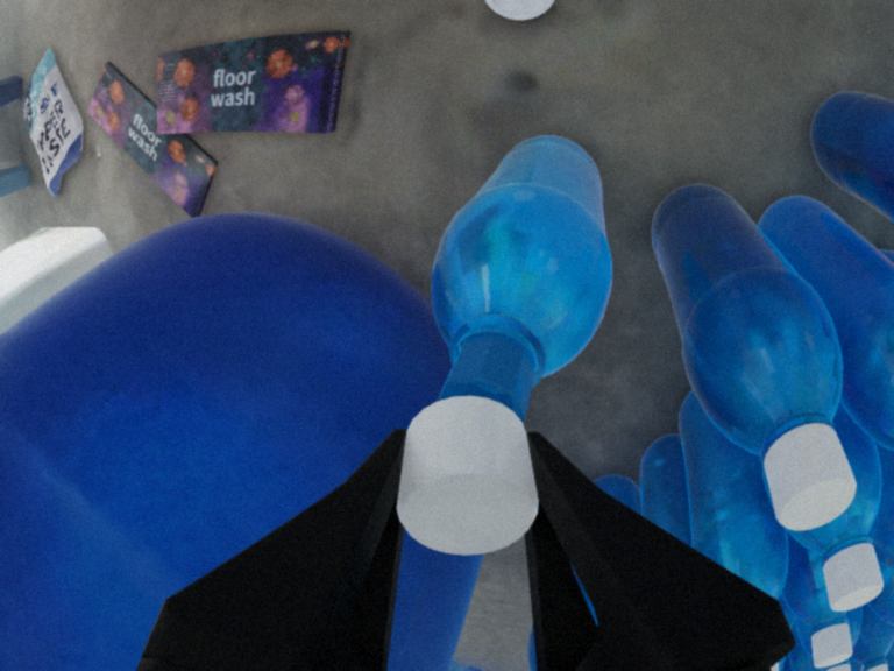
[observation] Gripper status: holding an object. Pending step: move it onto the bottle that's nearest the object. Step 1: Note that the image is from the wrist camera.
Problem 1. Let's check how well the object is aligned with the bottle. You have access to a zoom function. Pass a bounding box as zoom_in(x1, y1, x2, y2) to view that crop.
zoom_in(330, 340, 600, 610)
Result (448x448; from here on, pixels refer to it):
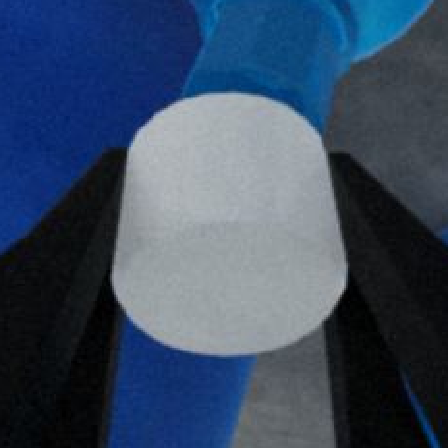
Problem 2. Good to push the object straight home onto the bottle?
Not yet. Swing the object's rear end 14° left and 9° away from the camera, pivoting on its leading end. Shift the object 1.7 mm away from the camera. Then push it straight on.
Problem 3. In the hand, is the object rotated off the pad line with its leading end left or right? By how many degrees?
0°
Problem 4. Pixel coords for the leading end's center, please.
[226, 173]
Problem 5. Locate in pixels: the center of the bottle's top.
[249, 118]
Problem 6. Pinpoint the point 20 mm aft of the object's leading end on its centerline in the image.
[229, 273]
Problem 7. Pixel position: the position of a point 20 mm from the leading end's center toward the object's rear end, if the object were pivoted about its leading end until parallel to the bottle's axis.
[189, 278]
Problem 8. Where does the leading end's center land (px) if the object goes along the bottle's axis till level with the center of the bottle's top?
[247, 110]
